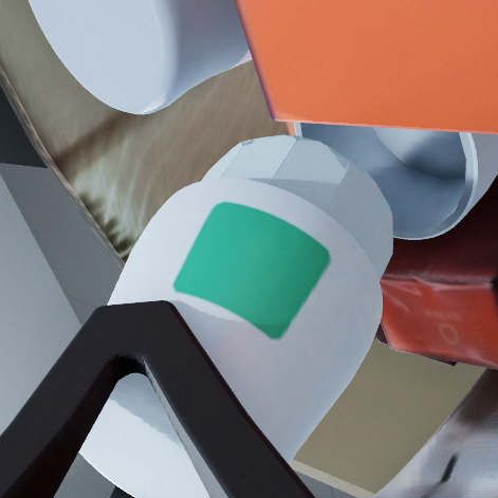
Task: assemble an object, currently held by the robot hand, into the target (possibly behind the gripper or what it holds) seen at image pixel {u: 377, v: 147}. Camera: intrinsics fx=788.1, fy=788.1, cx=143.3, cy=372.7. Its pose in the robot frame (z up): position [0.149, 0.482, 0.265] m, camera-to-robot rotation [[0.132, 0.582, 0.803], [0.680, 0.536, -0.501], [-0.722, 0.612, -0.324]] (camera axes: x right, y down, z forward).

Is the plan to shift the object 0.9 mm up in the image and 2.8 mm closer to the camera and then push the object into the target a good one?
Not yet. Swing the object's tail end 14 degrees up in the image and 12 degrees farther from the camera, pivoting on its leading end. Then make that move, and slide it straight in.
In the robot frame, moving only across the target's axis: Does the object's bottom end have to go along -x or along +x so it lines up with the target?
-x
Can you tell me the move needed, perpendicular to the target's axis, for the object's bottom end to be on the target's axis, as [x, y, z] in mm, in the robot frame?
[-2.8, 0.8, 0.0]
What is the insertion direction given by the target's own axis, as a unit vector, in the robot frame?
[0.00, 0.00, -1.00]
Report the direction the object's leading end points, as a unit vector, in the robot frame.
[0.03, -0.32, -0.95]
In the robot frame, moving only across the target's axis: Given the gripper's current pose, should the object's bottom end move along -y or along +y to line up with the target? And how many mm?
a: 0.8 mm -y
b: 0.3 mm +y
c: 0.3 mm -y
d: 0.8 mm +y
d
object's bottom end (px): (297, 218)
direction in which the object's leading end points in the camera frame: [0.47, -0.73, 0.49]
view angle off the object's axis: 46 degrees
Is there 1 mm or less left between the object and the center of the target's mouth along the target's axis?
no
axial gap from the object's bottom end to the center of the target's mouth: 28.2 mm
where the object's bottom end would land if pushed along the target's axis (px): (373, 155)
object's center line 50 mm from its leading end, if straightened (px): (144, 345)
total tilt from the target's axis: 18 degrees
